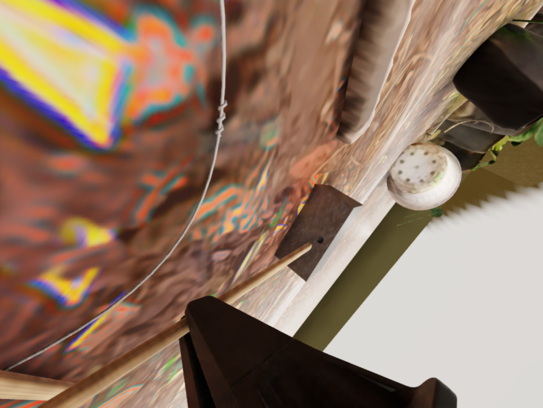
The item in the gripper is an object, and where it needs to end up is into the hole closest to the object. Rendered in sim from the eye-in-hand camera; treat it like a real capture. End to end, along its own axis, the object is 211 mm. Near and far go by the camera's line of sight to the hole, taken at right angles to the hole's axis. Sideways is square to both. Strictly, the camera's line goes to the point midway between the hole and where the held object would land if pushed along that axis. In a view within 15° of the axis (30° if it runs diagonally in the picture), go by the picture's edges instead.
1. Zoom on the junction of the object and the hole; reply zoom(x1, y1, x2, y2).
zoom(260, 190, 360, 290)
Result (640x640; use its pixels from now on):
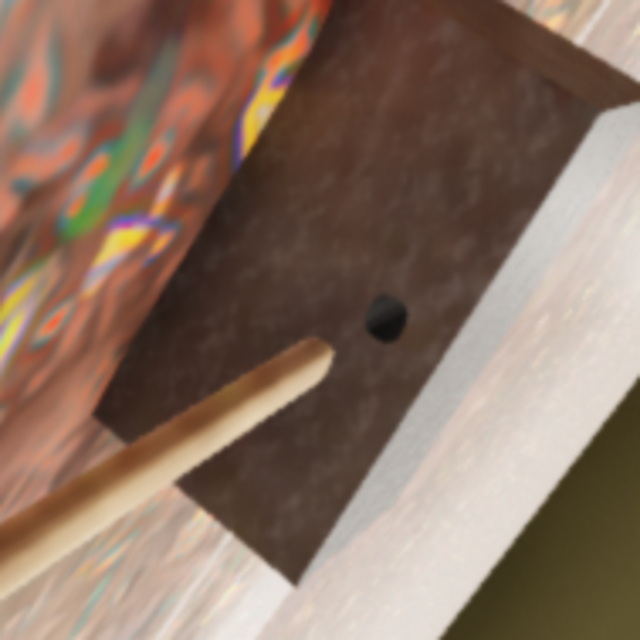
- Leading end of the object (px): [317, 356]
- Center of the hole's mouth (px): [385, 318]
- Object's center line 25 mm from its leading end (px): [230, 412]
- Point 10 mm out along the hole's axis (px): [358, 333]
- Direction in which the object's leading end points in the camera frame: [0.52, -0.09, 0.85]
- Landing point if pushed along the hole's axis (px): [346, 341]
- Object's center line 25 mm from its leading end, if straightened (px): [230, 402]
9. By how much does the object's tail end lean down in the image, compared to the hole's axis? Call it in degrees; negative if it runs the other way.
2
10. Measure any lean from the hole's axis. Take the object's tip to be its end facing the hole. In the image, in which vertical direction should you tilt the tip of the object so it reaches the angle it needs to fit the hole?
Down
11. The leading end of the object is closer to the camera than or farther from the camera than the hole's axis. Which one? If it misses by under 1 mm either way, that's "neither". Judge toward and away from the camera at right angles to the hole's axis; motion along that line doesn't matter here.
Farther
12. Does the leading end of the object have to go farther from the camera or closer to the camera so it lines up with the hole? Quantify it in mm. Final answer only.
6.3 mm closer
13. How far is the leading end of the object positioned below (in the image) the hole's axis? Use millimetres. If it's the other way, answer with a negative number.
0.1
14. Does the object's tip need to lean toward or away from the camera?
It needs to lean away from the camera.
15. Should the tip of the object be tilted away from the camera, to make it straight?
Yes
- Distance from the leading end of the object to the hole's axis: 6.3 mm
